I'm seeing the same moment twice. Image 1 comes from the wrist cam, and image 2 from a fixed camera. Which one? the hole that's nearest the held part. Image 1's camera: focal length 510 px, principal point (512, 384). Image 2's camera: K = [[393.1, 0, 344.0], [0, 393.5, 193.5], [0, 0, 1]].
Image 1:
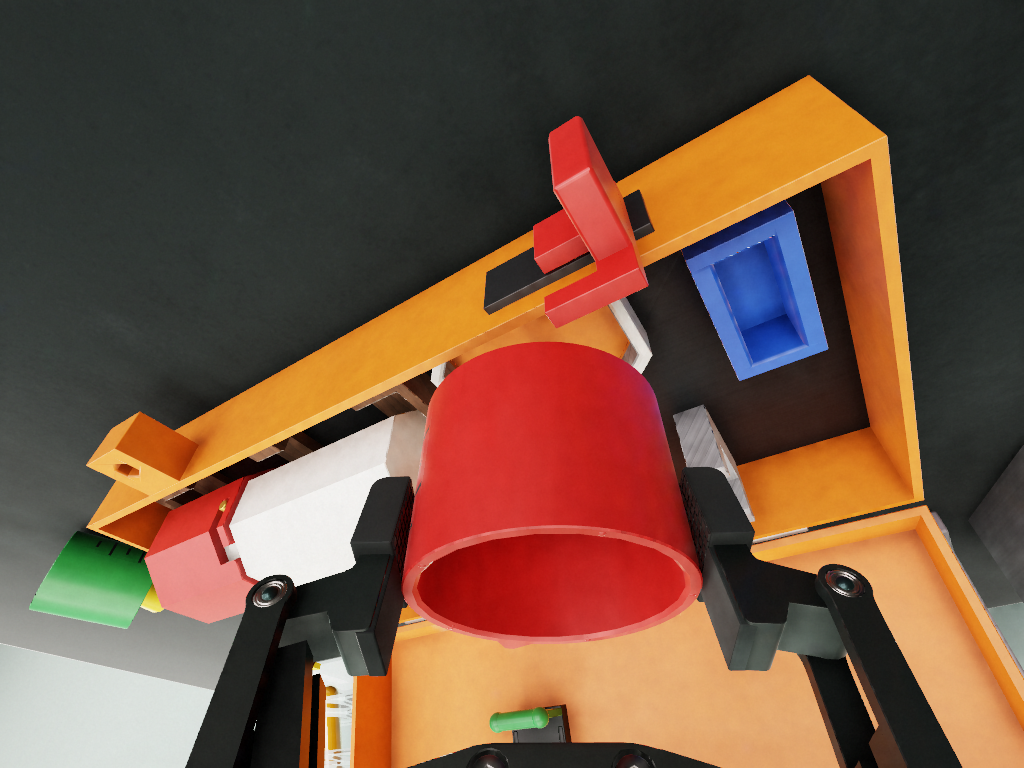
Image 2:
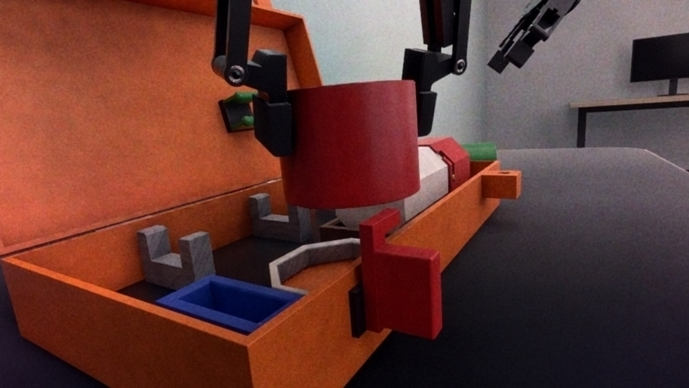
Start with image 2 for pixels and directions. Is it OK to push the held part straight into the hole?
No. Shift the held part 7.4 mm left and 14.8 mm farther from the camera. Then push it straight in.
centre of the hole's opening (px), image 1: (538, 368)
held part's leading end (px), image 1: (541, 425)
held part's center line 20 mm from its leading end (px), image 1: (545, 496)
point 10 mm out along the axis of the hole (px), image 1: (538, 391)
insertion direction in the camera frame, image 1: [0.01, -0.72, 0.69]
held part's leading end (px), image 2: (352, 192)
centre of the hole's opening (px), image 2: (341, 262)
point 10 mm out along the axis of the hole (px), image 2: (339, 242)
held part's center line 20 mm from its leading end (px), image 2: (347, 144)
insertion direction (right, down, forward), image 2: [0.08, 0.97, 0.21]
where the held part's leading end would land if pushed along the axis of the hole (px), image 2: (358, 274)
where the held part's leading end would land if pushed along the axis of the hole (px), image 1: (538, 329)
